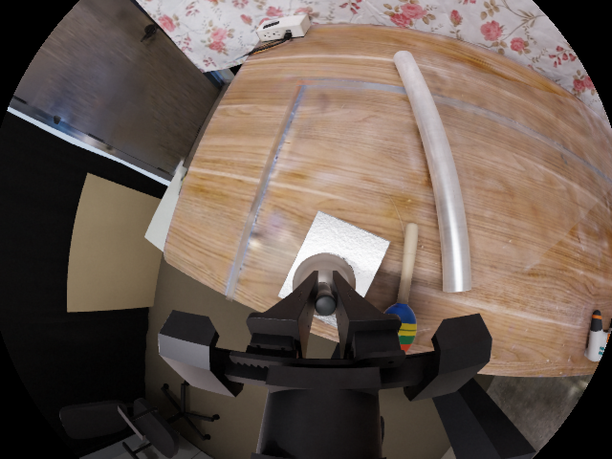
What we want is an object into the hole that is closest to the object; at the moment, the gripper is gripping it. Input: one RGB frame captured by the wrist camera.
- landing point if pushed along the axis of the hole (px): [328, 283]
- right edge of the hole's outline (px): [355, 280]
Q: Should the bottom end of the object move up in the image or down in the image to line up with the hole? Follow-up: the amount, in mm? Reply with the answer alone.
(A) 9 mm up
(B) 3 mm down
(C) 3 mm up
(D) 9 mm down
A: C
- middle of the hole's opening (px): [326, 280]
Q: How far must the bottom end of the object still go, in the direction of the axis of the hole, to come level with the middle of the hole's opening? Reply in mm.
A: Hard to tell when looking along the axis: about 27 to 58 mm. A side view would help.
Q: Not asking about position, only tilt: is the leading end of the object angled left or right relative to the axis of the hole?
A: left
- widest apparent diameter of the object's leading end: 64 px
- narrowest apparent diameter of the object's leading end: 62 px
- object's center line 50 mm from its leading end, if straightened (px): [313, 289]
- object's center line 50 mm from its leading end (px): [324, 290]
